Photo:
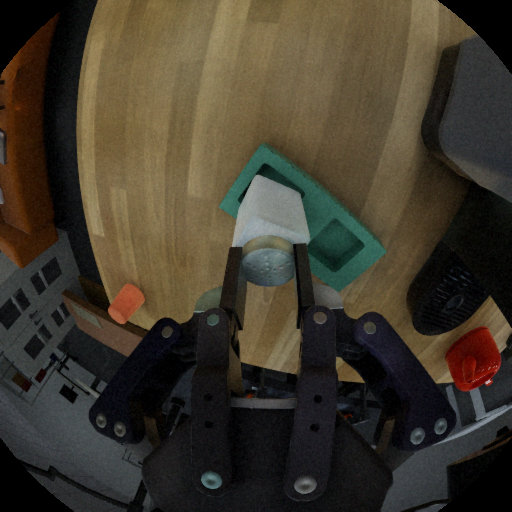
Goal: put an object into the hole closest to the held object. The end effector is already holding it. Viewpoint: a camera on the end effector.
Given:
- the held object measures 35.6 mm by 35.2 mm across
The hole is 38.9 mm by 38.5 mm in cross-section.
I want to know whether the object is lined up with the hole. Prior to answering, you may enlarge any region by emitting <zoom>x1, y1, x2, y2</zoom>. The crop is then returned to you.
<zoom>180, 140, 350, 310</zoom>
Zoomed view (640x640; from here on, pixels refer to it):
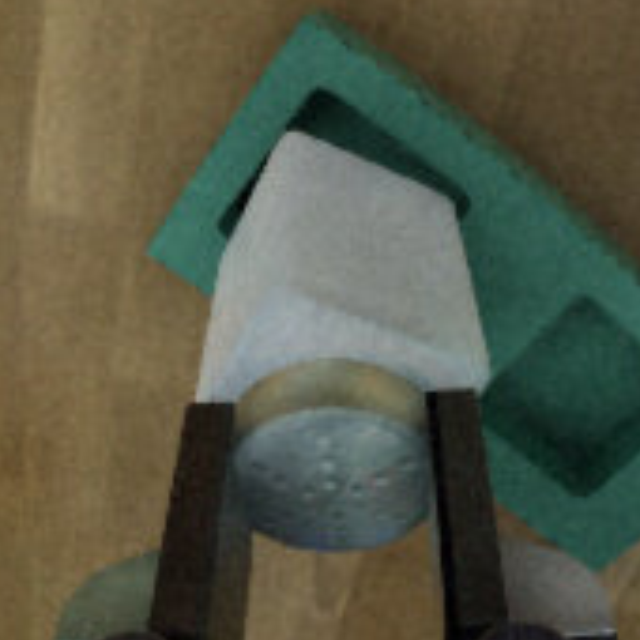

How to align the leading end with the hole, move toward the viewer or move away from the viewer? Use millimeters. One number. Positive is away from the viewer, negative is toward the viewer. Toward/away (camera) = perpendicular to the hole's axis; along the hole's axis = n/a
-2.0

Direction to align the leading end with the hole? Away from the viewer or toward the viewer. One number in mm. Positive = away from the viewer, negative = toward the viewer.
-2.0

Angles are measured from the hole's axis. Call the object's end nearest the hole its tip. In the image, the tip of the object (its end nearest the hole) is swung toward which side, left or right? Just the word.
left

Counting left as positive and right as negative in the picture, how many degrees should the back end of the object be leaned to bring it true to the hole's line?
12°

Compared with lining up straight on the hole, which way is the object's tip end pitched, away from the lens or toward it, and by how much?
Toward the lens, 10°

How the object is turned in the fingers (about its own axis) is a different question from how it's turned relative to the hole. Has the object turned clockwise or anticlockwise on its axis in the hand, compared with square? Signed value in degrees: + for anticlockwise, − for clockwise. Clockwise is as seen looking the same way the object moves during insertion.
-31

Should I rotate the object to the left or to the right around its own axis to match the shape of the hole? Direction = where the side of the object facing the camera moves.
Right
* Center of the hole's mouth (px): (341, 214)
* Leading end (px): (333, 231)
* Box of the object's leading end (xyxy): [216, 122, 457, 324]
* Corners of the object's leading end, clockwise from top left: (286, 122), (457, 197), (372, 324), (216, 265)
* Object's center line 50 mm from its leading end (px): (334, 411)
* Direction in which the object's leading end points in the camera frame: [0.04, -0.73, 0.68]
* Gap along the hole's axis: 6.0 mm
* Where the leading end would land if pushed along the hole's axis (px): (337, 222)
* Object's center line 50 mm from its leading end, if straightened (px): (287, 342)
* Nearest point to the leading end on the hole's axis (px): (337, 222)
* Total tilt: 16 degrees
